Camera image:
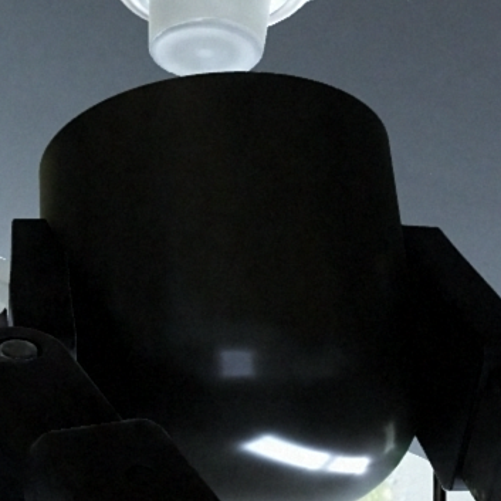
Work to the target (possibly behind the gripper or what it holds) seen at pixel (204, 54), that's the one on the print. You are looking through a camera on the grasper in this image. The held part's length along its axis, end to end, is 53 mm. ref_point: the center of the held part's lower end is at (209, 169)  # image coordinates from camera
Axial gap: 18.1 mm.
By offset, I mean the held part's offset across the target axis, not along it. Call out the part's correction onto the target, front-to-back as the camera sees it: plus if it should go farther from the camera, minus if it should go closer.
-3 mm

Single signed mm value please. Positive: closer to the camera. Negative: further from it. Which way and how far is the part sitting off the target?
-3

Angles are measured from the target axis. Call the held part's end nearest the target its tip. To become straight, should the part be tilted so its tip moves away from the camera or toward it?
It should be tilted so its tip moves toward the camera.

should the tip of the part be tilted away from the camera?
no

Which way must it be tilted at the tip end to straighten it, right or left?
right

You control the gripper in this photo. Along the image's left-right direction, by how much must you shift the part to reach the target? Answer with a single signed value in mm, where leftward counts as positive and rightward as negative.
+2 mm
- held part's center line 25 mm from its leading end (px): (221, 321)
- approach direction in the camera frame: [0.14, -0.94, 0.32]
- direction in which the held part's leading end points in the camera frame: [0.02, -0.90, 0.43]
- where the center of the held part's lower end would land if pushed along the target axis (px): (217, 65)
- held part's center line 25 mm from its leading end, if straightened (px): (197, 325)
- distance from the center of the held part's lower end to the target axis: 4 mm
